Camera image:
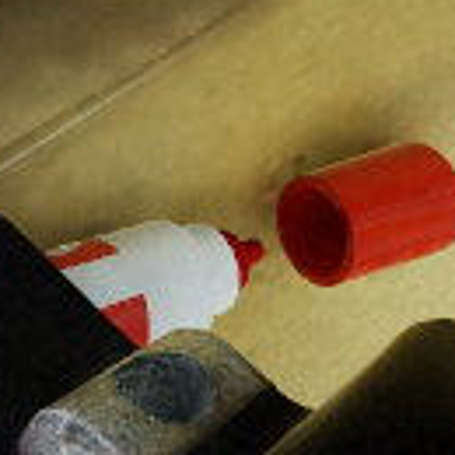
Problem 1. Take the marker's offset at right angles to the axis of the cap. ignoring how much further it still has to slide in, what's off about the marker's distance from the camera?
it's too far
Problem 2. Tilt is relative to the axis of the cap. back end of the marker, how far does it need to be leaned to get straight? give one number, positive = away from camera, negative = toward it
+7°
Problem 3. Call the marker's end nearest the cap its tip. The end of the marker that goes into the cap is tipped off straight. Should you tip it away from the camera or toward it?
toward
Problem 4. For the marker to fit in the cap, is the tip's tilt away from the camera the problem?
Yes
